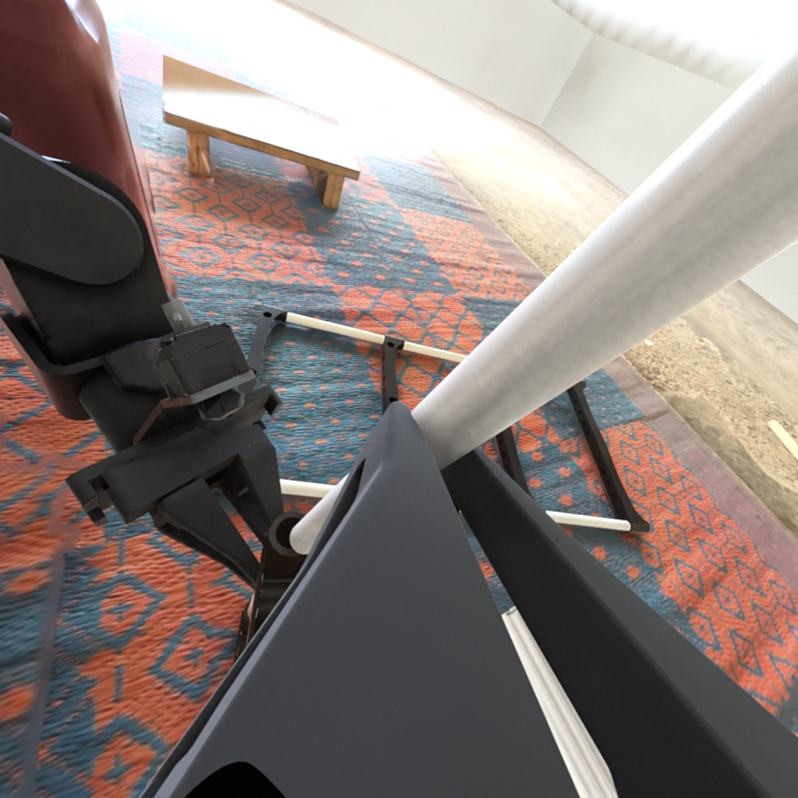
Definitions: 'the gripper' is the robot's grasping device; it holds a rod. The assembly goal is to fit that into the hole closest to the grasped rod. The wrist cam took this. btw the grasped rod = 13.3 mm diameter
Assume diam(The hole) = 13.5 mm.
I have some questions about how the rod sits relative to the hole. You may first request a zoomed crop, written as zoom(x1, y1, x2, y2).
zoom(260, 480, 360, 580)
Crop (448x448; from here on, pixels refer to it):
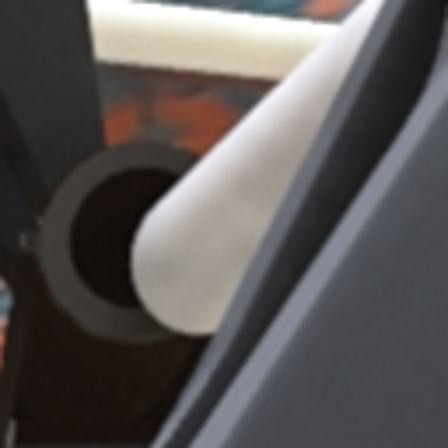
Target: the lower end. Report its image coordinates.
[204, 257]
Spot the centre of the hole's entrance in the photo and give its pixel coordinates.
[142, 236]
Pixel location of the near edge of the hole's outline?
[107, 303]
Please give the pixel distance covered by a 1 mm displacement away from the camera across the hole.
10.8
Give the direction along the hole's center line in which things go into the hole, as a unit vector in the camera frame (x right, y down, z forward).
[-0.37, 0.61, 0.70]
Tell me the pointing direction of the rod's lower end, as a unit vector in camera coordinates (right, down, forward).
[-0.45, 0.49, 0.75]
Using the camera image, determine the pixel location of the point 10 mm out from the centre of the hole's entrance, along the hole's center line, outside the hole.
[159, 199]
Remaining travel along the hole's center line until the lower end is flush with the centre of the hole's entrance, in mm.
2.9 mm
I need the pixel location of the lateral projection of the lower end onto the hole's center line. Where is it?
[147, 225]
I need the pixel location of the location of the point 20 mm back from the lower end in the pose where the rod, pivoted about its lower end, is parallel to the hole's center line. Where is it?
[245, 180]
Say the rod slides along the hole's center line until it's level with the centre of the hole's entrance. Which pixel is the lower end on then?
[198, 268]
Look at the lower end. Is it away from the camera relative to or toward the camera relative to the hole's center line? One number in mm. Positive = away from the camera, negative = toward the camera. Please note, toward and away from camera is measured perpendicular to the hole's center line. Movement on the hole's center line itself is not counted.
-0.6
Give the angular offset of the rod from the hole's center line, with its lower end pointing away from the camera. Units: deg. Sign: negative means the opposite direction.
5.0
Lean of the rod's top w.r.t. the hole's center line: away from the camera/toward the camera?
Toward
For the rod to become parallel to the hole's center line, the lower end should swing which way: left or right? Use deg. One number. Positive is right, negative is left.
6.9
